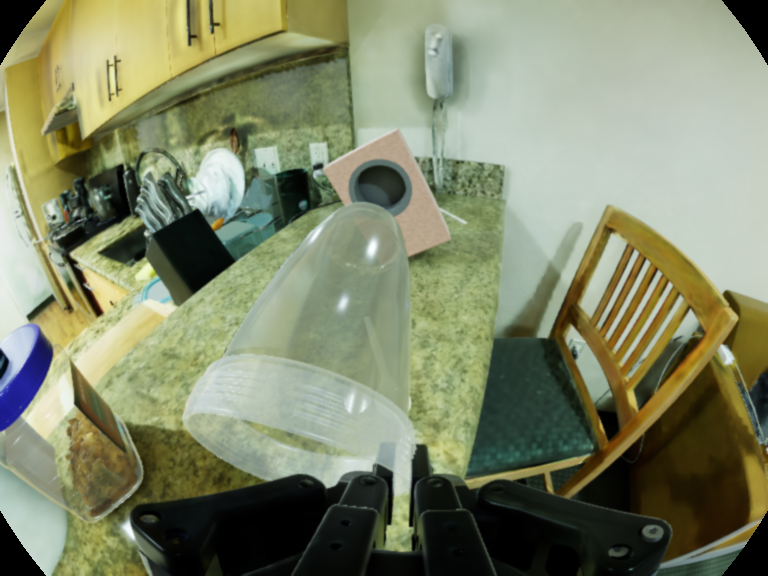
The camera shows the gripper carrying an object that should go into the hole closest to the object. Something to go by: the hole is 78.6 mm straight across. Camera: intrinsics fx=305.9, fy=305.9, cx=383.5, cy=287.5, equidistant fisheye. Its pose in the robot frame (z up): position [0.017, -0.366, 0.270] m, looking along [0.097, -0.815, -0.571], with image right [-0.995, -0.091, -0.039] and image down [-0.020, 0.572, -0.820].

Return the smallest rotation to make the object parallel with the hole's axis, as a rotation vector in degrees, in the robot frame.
[4, 0, 2]
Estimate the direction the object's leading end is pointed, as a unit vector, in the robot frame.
[-0.03, -1.00, 0.08]
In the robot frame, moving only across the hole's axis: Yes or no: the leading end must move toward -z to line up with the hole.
yes
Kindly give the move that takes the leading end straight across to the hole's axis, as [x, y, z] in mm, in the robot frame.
[10.1, 0.0, -23.3]
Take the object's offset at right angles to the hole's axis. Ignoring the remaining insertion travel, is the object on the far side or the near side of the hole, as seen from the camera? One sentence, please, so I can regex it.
It is on the near side.
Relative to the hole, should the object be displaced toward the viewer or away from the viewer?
Away from the viewer
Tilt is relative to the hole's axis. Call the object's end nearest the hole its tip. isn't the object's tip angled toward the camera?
yes
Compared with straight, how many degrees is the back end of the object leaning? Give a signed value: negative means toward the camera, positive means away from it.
+5°
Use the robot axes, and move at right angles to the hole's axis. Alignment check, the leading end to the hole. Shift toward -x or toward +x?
+x
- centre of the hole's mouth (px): [379, 190]
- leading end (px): [364, 236]
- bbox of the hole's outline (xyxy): [354, 165, 405, 213]
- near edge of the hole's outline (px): [388, 166]
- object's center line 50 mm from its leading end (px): [352, 271]
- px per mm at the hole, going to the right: 0.7
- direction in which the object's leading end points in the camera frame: [0.12, -0.63, 0.77]
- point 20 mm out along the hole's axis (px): [378, 194]
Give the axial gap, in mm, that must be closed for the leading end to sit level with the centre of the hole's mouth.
Can't tell exactly from this far: about 202 to 250 mm. A closer look would settle it.
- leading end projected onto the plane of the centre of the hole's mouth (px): [386, 175]
